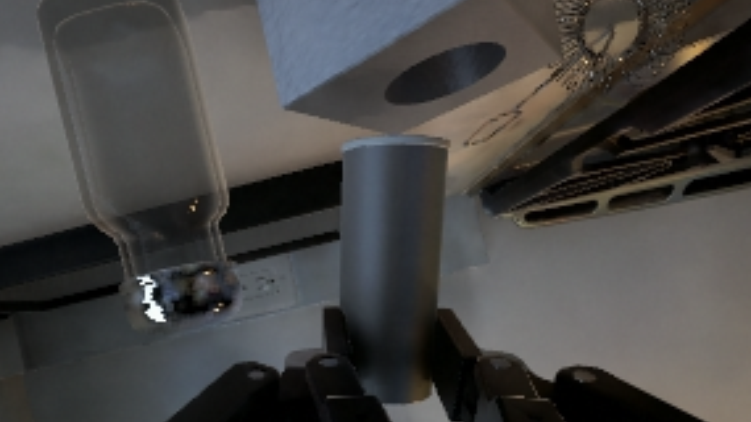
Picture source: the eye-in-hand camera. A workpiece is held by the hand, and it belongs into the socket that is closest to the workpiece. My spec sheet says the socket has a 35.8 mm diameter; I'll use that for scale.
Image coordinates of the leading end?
[394, 144]

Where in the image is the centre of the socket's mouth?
[442, 77]

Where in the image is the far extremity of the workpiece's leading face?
[400, 152]

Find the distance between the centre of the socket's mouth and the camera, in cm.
17.4 cm

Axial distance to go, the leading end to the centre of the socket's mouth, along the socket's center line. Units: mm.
15.5 mm

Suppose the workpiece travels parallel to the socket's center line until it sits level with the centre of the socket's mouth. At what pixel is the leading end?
[384, 94]

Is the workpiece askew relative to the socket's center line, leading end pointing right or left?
Right

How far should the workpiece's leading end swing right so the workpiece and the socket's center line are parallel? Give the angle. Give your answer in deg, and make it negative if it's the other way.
-15

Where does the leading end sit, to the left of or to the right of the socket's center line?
Left

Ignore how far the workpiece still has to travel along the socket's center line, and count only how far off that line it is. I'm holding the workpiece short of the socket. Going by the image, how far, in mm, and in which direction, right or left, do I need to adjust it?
17.6 mm, right

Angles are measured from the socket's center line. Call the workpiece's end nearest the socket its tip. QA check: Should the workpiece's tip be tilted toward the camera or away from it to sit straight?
The tip should be tilted 5° away from the camera.

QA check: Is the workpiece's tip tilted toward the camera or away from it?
The tip is tilted 5° toward the camera.
